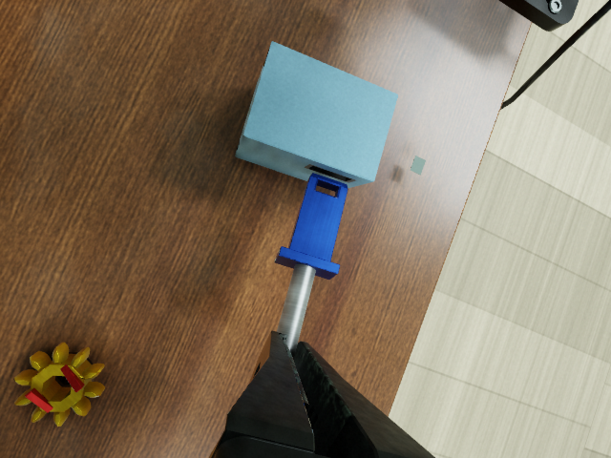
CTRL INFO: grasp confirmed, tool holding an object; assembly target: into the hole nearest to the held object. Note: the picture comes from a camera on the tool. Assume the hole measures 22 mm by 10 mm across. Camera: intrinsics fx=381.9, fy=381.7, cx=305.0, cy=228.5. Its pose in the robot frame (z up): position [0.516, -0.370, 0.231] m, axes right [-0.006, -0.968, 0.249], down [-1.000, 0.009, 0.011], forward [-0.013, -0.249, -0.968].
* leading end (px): x=328, y=180
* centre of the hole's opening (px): x=330, y=173
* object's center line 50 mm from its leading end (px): x=303, y=274
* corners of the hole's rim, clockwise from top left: x=308, y=168, x=313, y=165, x=352, y=179, x=345, y=181
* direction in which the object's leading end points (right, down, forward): [0.25, -0.89, 0.37]
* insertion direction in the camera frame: [0.28, -0.96, 0.06]
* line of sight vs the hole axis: 78°
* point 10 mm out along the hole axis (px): x=324, y=192
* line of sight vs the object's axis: 60°
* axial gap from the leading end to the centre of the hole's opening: 5 mm
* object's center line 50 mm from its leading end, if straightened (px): x=300, y=276
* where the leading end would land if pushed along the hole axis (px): x=331, y=171
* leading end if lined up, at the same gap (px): x=327, y=183
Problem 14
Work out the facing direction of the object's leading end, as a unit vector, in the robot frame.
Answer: [0.89, -0.34, -0.31]
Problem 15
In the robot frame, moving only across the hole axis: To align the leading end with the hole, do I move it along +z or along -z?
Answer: -z
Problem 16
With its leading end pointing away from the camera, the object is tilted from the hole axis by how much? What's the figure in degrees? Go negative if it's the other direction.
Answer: 18
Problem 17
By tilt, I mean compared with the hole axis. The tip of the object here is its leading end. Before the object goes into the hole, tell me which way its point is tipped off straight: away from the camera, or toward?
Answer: Away
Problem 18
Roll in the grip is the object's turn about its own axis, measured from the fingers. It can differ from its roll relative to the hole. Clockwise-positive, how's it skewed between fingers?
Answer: -7°
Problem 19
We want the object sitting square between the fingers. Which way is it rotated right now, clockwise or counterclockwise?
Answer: Right now it's rotated counterclockwise, by 7°.
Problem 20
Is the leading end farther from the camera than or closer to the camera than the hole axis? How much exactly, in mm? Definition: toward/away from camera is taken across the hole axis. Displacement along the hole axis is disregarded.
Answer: Can't tell exactly from this view: probably between 9 mm closer and 1 mm farther. A closer look or another angle would help.
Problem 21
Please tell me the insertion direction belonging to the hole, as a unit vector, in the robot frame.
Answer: [0.96, -0.29, 0.00]
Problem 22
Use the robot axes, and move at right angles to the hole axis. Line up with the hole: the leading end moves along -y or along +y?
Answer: -y
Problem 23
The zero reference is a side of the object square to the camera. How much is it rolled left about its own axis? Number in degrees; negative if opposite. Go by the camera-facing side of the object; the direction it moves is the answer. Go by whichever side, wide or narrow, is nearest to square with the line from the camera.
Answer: -8
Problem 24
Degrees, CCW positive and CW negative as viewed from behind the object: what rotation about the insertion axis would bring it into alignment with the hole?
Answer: -7°
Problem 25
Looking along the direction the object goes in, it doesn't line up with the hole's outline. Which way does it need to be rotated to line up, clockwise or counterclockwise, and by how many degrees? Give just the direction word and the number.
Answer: clockwise 7
